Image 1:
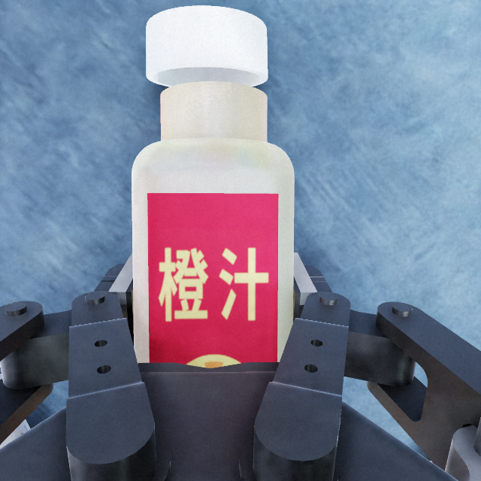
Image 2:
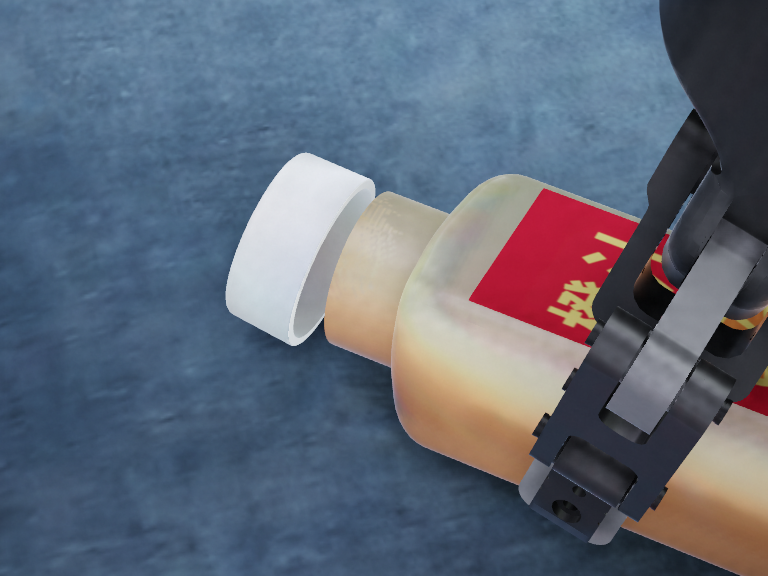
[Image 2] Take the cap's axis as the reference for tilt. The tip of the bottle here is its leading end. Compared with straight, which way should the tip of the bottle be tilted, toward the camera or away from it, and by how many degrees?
Toward the camera, 6°

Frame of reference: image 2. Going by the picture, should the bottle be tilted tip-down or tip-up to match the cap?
tip-up

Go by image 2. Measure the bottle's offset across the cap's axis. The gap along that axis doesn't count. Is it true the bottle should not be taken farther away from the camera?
Yes

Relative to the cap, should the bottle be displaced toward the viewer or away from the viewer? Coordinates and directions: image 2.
Toward the viewer

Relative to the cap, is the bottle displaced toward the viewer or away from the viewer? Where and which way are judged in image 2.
Away from the viewer

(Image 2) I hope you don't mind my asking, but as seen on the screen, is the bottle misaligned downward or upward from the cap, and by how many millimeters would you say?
Upward, 1.7 mm

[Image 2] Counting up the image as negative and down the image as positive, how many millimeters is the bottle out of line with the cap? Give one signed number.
-1.7 mm

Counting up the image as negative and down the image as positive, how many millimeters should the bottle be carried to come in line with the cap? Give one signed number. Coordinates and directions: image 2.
+1.7 mm
